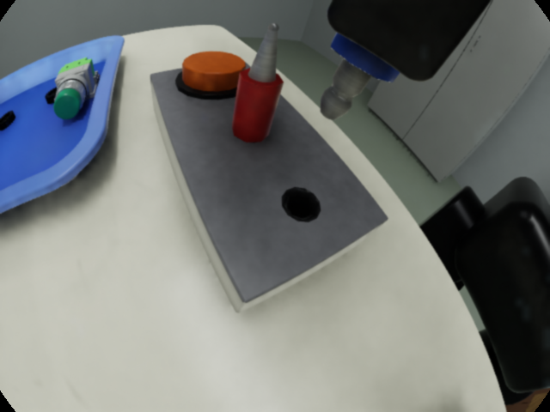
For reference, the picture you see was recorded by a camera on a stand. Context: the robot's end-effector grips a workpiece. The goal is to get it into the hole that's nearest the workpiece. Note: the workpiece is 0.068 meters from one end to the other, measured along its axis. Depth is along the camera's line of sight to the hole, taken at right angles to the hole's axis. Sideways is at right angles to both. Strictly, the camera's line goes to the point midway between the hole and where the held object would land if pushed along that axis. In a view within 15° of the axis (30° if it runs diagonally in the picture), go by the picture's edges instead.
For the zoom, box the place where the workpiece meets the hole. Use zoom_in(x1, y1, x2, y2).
zoom_in(170, 0, 460, 290)
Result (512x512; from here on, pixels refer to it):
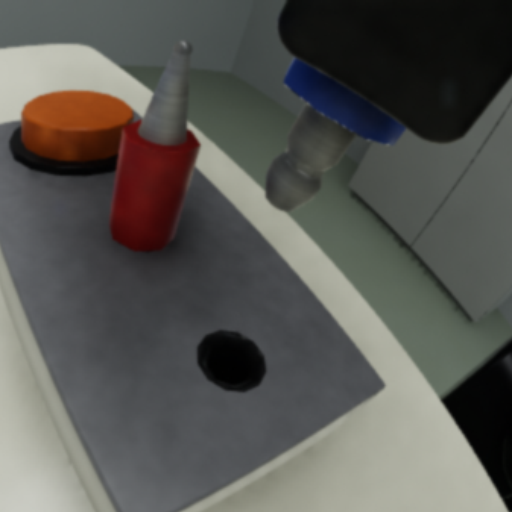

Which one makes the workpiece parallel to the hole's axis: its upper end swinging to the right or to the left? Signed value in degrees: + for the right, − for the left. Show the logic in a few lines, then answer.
Bottom at [278, 202]
10 mm back along its center line: [310, 152]
If it were straight, that would be at [304, 148]
The difference has a component of 7.3 px to the right
At about 7.16 px/mm, that's 7.3 / 7.16 = 1.0 mm
Its upper end leans asin(1.0 / 10) = 6° that way, so its bottom points to the left
Answer: -6

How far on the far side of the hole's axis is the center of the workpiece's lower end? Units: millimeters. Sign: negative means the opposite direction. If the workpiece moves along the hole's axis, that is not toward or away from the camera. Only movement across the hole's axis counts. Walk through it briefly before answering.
Bottom at [278, 202], hole at [232, 359]
Gap along the axis ≈ 35.0 mm
Pushed straight in, it lands at [215, 335]
Its miss has a component of 13.7 px further from the camera
Scale that way ≈ 3.64 px/mm
Offset = 13.7 / 3.64 = 3.8 mm
Answer: 3.8

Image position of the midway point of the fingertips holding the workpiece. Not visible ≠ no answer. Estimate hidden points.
[366, 77]

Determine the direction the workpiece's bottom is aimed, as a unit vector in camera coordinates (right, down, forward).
[-0.31, 0.48, 0.82]

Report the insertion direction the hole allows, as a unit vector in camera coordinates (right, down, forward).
[-0.23, 0.54, 0.81]
